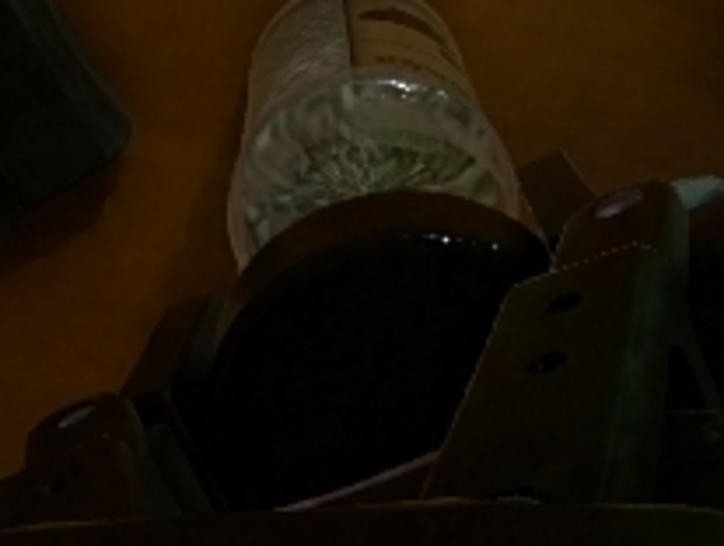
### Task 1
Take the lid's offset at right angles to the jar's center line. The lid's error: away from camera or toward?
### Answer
Away from the camera.

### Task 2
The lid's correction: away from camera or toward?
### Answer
Toward the camera.

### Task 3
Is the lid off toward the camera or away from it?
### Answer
away

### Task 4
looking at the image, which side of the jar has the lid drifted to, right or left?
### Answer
right

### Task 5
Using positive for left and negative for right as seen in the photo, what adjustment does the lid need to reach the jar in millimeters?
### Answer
+0.9 mm
